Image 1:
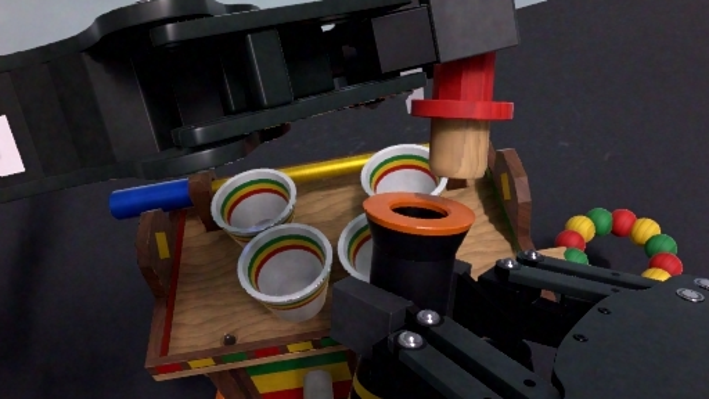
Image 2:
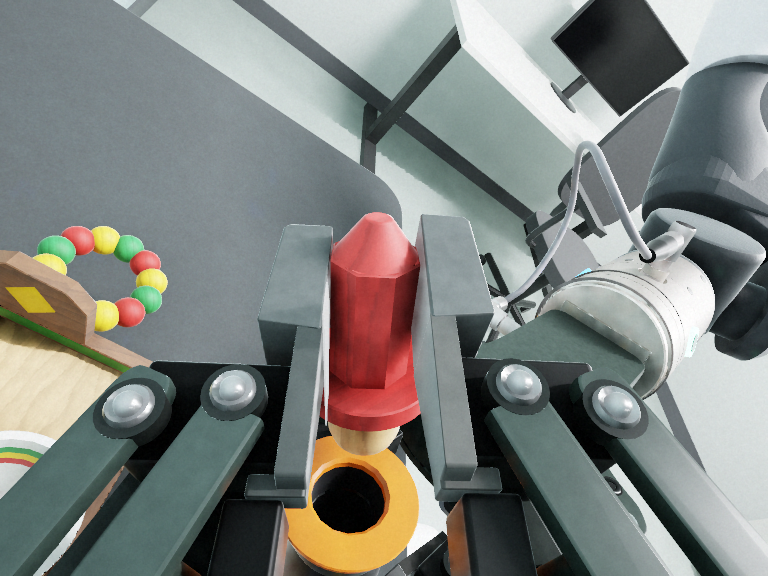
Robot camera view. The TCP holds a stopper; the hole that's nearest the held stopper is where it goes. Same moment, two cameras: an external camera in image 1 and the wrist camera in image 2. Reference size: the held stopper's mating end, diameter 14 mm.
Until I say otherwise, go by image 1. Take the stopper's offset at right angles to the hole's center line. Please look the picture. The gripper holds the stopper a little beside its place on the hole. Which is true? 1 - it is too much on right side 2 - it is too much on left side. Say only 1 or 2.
1

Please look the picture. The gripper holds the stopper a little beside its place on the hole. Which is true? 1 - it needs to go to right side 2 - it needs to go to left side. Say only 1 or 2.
2

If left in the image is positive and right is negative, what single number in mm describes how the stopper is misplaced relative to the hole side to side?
-8.0 mm

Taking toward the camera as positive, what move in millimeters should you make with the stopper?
1.7 mm

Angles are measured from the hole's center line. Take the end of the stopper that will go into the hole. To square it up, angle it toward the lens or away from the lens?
Away from the lens

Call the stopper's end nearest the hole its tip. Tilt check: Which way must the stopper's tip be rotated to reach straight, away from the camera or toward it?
The tip must be rotated 7° away from the camera.

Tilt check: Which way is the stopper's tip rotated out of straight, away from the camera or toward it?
The tip is rotated 7° toward the camera.

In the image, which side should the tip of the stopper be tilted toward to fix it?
Left
